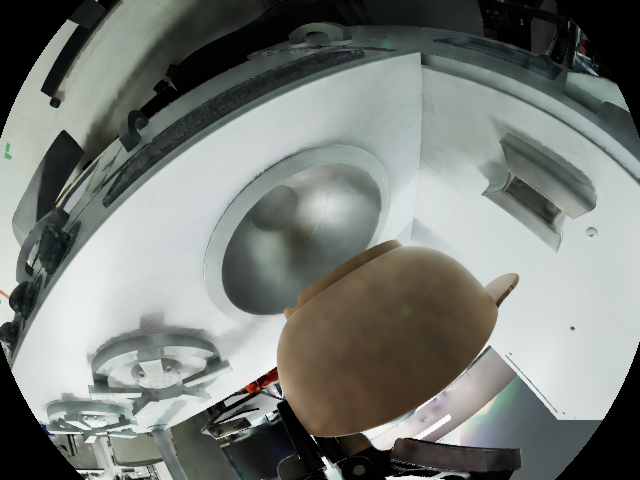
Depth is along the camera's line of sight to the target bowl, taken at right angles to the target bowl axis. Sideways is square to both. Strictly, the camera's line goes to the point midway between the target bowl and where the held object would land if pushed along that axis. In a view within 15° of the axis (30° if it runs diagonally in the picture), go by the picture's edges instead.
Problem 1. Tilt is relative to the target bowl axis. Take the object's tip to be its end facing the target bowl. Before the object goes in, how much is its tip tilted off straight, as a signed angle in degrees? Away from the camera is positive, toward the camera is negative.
-14°
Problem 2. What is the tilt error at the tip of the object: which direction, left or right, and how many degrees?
Right, 9°
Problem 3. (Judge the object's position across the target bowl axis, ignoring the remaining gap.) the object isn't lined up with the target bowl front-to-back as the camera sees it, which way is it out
forward, toward the camera
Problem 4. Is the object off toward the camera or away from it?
toward
